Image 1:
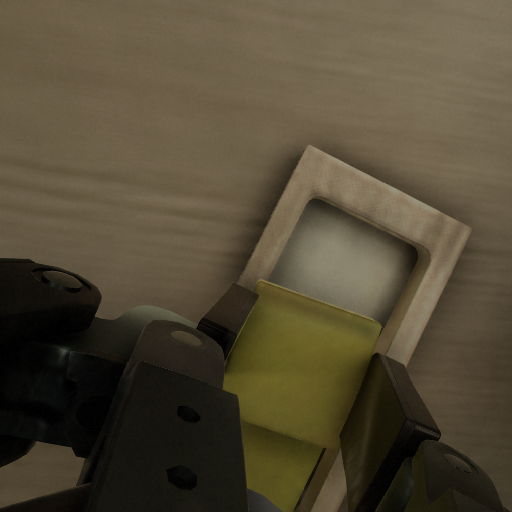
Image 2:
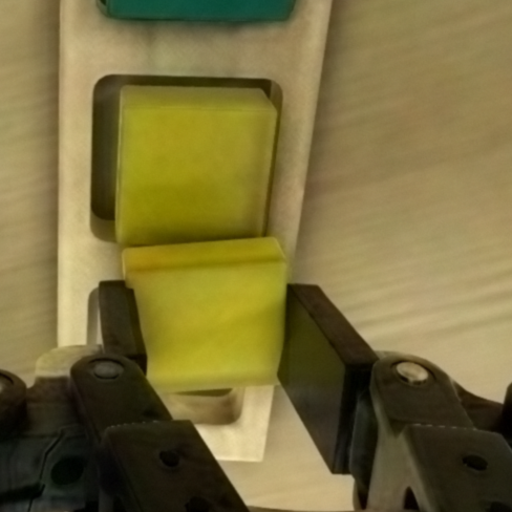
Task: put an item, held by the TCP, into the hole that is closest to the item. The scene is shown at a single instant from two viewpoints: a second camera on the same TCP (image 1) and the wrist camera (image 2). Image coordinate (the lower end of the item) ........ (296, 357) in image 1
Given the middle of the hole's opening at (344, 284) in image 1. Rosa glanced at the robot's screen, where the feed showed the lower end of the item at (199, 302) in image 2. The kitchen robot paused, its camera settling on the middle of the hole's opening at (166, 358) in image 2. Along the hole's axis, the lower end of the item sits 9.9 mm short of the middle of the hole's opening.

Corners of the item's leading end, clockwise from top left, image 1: (258, 277), (374, 319), (334, 437), (214, 397)
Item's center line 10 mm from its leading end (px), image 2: (206, 330)
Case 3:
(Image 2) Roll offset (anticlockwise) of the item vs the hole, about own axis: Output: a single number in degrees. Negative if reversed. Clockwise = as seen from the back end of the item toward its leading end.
6
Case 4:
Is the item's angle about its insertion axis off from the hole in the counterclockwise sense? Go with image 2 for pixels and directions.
Yes.
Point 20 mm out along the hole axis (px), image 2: (173, 410)
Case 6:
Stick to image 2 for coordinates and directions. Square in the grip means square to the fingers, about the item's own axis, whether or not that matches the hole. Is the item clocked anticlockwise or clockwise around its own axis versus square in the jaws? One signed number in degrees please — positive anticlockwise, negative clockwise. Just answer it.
6
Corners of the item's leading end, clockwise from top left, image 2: (121, 246), (276, 234), (271, 354), (129, 364)
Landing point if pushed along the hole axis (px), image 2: (194, 280)
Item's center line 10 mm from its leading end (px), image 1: (298, 365)
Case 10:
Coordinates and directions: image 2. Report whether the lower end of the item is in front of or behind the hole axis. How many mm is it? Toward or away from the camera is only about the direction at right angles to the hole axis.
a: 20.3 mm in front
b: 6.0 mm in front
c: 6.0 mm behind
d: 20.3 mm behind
a
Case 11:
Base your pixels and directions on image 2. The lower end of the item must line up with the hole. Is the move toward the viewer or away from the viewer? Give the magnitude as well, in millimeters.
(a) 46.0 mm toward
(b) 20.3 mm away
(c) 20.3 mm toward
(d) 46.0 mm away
b
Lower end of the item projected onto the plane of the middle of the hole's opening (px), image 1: (293, 347)
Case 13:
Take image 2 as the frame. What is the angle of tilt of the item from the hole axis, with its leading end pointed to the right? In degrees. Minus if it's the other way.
-2
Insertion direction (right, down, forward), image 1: [-0.12, -0.02, 0.99]
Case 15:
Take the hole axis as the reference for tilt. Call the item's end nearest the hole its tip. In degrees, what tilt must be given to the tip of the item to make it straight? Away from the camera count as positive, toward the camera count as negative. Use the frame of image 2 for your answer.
+4°
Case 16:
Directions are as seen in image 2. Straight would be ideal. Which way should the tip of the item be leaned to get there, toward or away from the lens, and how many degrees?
Away from the lens, 4°
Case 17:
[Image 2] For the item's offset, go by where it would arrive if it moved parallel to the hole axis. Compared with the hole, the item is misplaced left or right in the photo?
Right
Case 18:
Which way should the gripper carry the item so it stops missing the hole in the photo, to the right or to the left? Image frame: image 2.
It should carry it to the left.
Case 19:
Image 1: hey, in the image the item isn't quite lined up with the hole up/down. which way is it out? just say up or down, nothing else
down
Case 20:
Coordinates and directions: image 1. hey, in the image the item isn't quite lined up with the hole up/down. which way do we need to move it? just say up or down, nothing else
up
